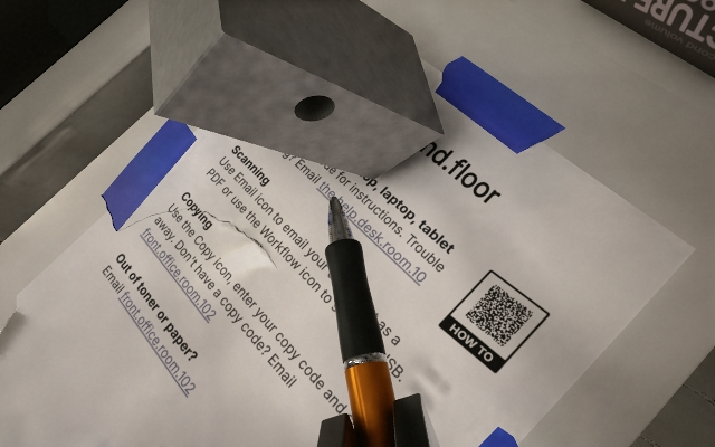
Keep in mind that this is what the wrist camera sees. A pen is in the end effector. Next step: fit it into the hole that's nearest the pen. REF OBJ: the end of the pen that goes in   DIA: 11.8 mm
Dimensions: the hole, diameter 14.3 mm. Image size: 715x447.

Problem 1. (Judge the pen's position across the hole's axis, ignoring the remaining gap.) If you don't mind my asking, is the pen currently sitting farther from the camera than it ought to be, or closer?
farther

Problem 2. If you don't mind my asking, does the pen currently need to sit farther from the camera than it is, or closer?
closer

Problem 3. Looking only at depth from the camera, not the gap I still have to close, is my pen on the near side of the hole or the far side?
It's on the far side.

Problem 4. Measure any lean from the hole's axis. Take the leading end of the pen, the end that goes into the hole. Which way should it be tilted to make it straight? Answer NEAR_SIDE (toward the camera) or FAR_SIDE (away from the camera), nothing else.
NEAR_SIDE

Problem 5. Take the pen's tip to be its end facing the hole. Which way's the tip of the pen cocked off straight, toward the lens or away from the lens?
Away

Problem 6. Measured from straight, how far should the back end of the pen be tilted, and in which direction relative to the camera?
6°, away from the camera
